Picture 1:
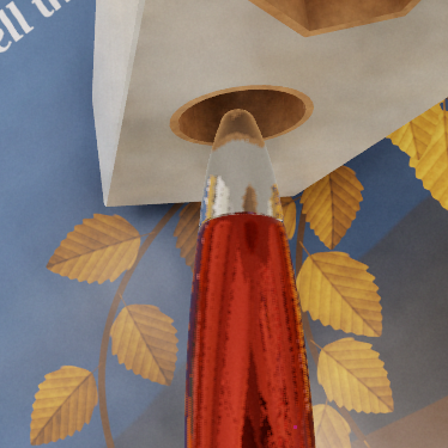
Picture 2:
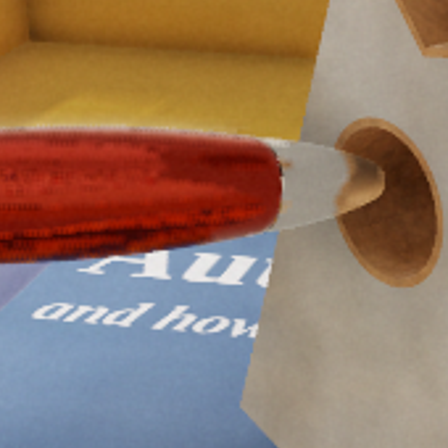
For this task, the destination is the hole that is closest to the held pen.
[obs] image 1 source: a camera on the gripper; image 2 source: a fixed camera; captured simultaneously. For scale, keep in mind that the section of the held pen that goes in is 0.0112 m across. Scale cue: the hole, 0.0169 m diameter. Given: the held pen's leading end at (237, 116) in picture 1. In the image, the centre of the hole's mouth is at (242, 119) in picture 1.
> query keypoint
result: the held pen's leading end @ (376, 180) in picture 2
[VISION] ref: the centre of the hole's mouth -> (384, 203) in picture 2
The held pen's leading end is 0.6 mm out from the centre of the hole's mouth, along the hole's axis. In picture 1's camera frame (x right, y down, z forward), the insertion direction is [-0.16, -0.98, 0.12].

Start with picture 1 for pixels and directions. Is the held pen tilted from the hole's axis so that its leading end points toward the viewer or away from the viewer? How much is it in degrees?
Away, 11°
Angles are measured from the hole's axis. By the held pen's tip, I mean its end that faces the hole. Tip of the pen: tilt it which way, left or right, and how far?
6° to the left
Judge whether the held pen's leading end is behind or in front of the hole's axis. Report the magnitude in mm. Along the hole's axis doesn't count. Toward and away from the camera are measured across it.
In front, 3 mm
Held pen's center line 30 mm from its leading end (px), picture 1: (247, 359)
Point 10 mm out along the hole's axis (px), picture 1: (253, 192)
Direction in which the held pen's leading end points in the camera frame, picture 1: [-0.06, -0.95, 0.30]
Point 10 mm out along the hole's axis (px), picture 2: (312, 226)
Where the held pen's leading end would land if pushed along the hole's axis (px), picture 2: (380, 179)
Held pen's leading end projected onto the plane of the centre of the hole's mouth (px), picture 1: (237, 112)
